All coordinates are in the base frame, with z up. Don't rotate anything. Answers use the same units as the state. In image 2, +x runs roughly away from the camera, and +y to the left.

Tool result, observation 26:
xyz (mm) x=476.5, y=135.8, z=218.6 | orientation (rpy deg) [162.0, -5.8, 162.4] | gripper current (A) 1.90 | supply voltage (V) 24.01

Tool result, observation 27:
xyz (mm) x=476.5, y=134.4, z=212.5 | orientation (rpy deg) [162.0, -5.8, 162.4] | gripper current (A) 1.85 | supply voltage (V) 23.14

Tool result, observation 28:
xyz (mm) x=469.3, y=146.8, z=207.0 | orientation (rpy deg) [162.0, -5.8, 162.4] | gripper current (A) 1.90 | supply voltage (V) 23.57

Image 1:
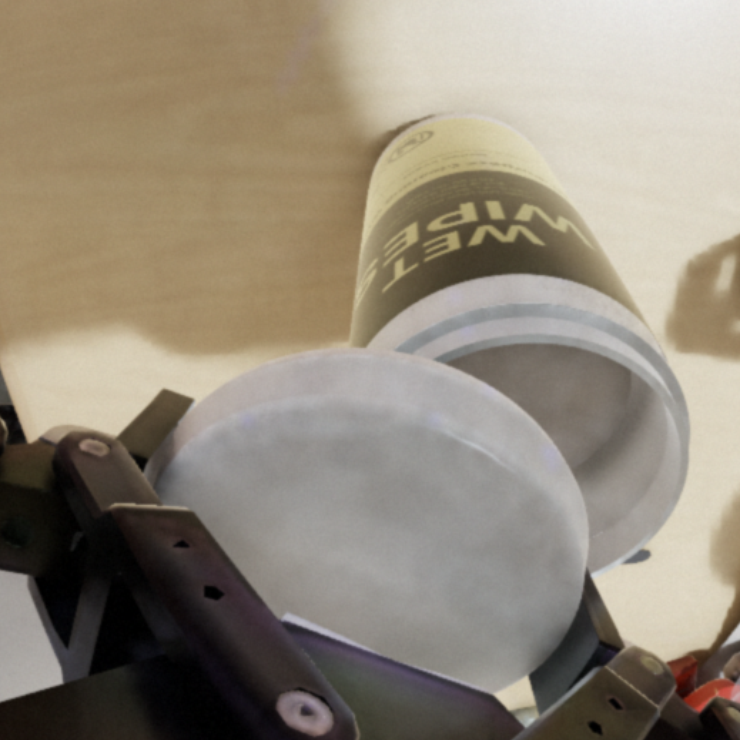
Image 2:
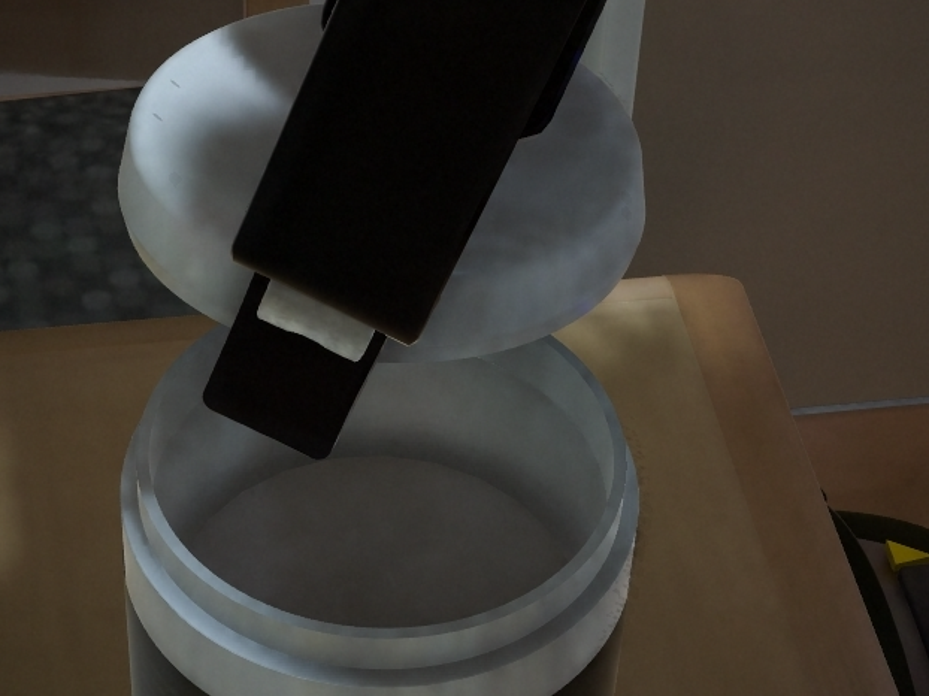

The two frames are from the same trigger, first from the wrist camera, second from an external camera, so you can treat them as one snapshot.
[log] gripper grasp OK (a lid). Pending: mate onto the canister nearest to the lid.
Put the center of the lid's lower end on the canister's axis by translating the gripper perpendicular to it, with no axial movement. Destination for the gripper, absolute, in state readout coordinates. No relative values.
x=435.0, y=147.9, z=207.0
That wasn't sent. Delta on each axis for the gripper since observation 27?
x=-7.2, y=12.4, z=-5.5
